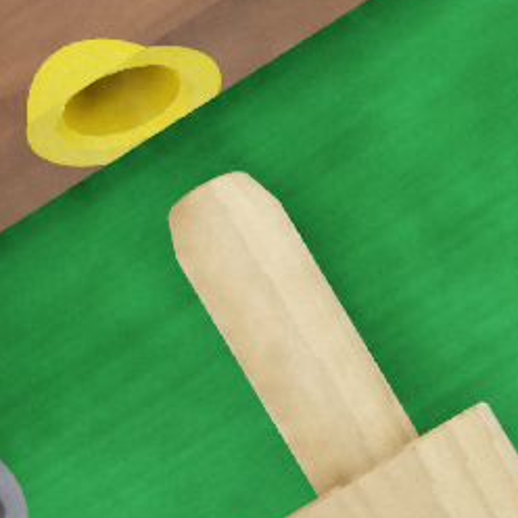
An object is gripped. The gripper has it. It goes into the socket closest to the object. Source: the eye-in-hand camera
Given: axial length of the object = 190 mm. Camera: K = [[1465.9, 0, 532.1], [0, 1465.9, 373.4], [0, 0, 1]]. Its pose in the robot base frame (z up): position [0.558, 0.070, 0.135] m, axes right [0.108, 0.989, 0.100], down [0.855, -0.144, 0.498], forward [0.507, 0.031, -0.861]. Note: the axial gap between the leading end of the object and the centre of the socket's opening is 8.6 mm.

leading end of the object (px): (206, 193)
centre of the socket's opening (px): (125, 107)
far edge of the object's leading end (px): (209, 204)
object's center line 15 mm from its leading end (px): (318, 380)
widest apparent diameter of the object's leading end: 103 px
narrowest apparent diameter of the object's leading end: 24 px
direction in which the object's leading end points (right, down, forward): [-0.51, -0.86, 0.01]
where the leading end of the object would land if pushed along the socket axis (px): (159, 90)
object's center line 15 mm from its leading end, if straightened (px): (292, 383)

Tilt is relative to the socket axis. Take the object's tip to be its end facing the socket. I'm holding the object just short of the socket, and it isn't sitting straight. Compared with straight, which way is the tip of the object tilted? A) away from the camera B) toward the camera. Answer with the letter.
B

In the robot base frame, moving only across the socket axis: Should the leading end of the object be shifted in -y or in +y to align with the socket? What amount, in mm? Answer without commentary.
3 mm -y

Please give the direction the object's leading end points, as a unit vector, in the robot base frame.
[-0.78, -0.38, -0.49]

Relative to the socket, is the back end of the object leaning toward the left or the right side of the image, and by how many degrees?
Toward the right side, 6 degrees

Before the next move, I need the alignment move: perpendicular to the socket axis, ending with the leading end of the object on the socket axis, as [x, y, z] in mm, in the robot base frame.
[0.8, -2.5, 0.3]

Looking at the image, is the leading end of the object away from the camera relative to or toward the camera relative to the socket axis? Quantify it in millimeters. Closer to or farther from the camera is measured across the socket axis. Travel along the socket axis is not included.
0 mm
